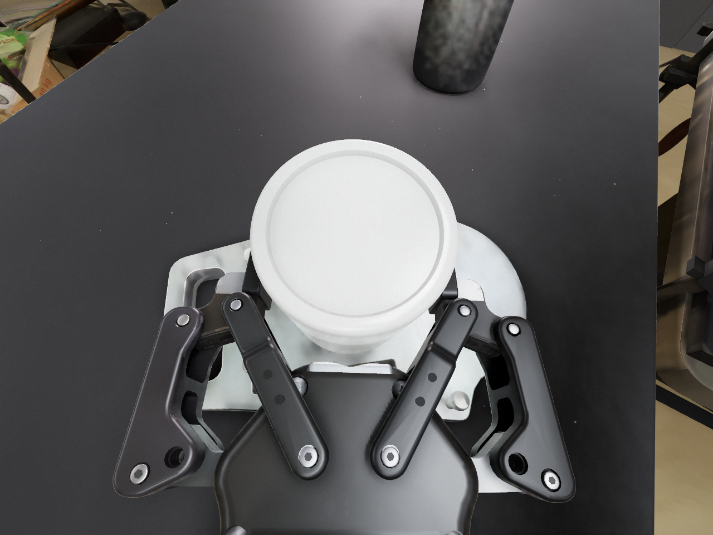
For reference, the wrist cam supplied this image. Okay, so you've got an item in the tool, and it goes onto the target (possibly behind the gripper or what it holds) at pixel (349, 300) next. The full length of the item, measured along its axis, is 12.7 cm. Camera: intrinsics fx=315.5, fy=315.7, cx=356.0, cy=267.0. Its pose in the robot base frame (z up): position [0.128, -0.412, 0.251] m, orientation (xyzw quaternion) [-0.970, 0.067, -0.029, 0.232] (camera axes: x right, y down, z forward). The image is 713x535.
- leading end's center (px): (349, 292)
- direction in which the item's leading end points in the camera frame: [-0.04, 0.24, 0.97]
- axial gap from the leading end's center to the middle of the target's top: 21.7 mm
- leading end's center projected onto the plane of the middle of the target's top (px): (349, 303)

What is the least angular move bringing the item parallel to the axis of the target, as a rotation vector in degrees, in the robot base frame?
[-13, 1, 0]

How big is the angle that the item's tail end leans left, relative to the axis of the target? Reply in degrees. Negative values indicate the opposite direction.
-0.7

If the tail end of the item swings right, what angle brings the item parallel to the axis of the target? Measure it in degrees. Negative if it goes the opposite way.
-0.7

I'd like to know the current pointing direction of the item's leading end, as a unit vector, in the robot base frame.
[0.02, 0.22, -0.97]

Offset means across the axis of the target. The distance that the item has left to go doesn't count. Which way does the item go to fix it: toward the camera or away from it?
Away from the camera, 2.5 mm.

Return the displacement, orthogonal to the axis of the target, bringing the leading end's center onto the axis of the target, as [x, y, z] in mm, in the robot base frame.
[0.5, 2.4, 0.0]

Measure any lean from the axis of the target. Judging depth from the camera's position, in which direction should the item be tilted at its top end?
Away from the camera's position

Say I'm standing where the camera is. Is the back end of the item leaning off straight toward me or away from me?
Toward
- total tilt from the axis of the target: 13.0°
